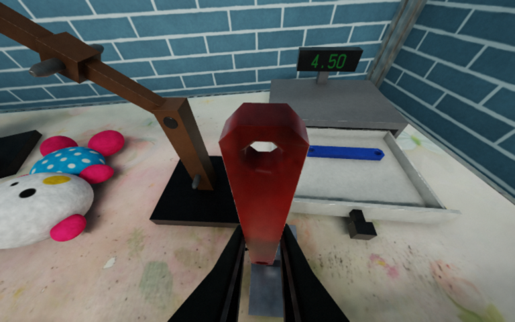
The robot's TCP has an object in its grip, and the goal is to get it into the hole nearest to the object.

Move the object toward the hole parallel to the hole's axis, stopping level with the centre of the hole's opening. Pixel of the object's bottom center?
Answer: (262, 259)
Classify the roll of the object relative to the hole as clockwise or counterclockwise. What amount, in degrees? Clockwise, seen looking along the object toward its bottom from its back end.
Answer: 1° clockwise
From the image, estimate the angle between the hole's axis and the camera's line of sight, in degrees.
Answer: 10
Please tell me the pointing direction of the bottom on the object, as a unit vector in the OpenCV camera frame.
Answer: [0.02, 0.67, 0.75]
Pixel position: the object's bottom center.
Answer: (262, 259)
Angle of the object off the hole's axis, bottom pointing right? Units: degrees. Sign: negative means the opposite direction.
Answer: 0
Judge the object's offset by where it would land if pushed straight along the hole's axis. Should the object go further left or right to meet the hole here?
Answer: right
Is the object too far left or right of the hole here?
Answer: left
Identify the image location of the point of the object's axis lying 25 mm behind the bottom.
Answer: (262, 253)
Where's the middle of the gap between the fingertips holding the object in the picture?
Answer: (262, 230)
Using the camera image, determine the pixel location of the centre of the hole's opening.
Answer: (276, 260)
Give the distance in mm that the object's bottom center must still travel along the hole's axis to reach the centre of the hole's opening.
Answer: Hard to tell from nearly end-on: about 0 to 8 mm. A side view would settle it.
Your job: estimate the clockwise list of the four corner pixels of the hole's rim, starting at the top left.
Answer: (265, 254), (287, 255), (287, 267), (265, 266)
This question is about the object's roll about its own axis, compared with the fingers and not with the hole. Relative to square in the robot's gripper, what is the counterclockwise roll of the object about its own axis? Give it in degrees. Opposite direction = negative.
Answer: -1
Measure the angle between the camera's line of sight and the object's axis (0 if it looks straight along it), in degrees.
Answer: 10
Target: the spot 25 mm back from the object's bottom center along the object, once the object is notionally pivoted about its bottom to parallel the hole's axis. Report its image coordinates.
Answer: (261, 253)
